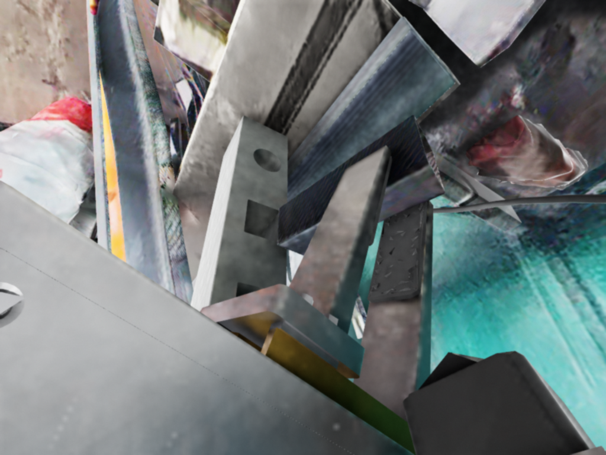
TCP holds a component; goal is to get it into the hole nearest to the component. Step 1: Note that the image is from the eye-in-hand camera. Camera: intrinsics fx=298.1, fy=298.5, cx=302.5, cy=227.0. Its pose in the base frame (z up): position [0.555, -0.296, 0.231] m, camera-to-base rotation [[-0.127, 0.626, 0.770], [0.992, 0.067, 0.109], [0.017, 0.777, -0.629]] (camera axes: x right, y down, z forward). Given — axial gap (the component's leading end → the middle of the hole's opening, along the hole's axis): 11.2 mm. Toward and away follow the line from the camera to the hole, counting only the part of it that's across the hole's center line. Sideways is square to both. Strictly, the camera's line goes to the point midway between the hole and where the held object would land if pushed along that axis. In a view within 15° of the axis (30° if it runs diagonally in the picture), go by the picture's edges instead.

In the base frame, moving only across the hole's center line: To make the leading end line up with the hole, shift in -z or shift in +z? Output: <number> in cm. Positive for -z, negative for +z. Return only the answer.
+1.1
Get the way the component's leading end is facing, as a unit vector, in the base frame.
[0.80, -0.59, -0.11]
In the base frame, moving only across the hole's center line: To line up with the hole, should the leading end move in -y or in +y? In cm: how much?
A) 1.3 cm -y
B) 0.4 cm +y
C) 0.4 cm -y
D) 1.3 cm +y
A
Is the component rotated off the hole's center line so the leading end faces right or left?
Left
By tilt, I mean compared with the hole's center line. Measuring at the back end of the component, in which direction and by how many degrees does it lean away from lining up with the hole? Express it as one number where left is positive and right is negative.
-14°
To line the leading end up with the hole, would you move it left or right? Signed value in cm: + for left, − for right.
+1.8
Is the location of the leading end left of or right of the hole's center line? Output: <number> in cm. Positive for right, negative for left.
+1.8
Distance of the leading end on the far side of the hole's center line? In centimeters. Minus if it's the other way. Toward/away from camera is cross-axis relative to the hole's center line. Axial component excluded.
-0.3
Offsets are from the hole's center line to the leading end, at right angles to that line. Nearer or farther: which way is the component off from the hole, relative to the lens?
Nearer
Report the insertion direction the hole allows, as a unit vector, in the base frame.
[0.91, -0.40, 0.00]
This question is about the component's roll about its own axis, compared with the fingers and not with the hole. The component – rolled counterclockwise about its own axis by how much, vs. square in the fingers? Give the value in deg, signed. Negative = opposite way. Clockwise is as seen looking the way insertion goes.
+21
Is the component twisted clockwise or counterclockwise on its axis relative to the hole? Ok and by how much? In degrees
3° counterclockwise
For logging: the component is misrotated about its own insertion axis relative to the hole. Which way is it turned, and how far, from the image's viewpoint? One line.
counterclockwise 3 degrees
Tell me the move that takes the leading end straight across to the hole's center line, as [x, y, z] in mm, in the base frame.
[-5.9, -13.3, -11.4]
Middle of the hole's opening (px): (263, 220)
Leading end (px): (290, 231)
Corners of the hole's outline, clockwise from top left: (247, 199), (280, 210), (279, 242), (243, 231)
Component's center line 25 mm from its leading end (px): (319, 216)
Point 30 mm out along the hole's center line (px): (285, 192)
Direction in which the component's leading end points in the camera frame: [-0.69, 0.38, 0.62]
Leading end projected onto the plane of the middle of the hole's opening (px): (282, 241)
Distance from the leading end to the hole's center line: 1.8 cm
